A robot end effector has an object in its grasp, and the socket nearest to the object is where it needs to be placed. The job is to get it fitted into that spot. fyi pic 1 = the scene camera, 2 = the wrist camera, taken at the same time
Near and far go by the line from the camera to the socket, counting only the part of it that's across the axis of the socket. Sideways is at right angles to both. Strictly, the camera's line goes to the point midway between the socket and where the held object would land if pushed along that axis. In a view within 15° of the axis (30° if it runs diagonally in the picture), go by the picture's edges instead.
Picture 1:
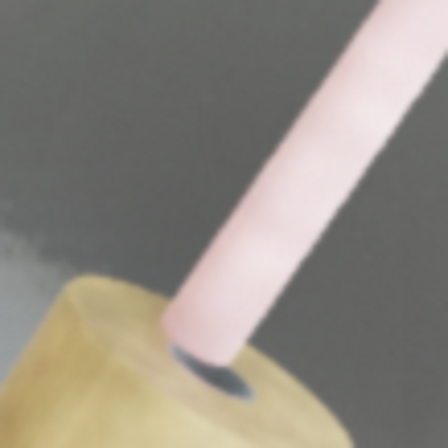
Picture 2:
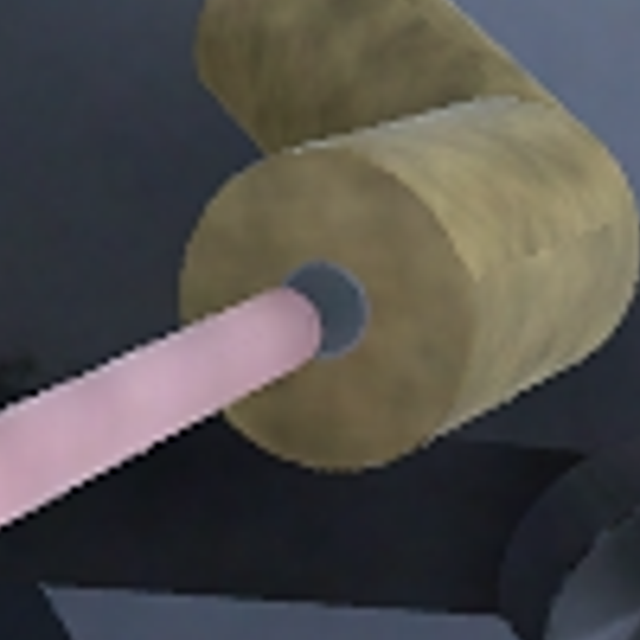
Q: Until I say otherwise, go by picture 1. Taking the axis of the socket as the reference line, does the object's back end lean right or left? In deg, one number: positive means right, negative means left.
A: 2

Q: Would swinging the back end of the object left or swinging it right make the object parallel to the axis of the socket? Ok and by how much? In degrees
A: 2° left

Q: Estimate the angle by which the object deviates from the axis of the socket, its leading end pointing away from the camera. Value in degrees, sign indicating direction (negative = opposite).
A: 5

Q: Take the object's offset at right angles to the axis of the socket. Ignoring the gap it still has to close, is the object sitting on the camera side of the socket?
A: No

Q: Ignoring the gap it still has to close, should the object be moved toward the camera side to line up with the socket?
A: Yes

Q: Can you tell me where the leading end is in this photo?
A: (195, 340)

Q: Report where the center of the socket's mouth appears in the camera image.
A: (211, 371)

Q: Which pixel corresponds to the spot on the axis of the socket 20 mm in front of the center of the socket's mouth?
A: (358, 143)

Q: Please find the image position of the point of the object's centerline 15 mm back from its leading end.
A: (308, 178)

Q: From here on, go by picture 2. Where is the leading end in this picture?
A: (283, 328)

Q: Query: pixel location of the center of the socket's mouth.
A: (322, 309)

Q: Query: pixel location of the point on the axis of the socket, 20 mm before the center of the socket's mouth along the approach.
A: (202, 357)

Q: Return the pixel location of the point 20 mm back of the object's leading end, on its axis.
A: (186, 376)

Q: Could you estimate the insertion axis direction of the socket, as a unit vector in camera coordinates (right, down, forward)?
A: [0.44, -0.03, 0.90]

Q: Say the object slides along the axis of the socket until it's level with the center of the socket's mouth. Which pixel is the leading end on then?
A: (287, 327)

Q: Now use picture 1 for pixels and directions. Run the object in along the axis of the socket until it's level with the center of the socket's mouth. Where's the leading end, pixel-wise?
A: (190, 347)
